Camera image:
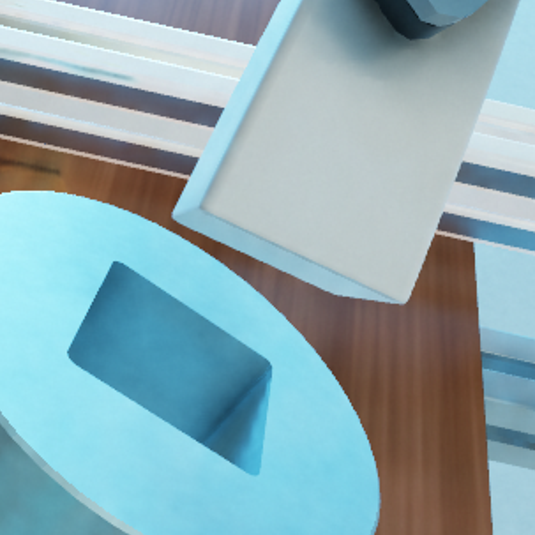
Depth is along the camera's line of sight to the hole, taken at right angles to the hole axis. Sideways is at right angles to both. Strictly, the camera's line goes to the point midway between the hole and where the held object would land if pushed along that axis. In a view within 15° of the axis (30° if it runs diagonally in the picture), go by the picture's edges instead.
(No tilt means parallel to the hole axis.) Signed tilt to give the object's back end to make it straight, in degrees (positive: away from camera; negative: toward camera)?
-27°
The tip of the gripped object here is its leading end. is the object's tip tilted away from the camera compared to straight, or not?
no
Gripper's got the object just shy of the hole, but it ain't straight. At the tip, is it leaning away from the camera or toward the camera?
Toward
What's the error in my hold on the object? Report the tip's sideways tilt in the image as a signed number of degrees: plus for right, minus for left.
15°
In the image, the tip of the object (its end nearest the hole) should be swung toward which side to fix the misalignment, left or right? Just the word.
left
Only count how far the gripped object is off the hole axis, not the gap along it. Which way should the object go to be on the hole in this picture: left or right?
left
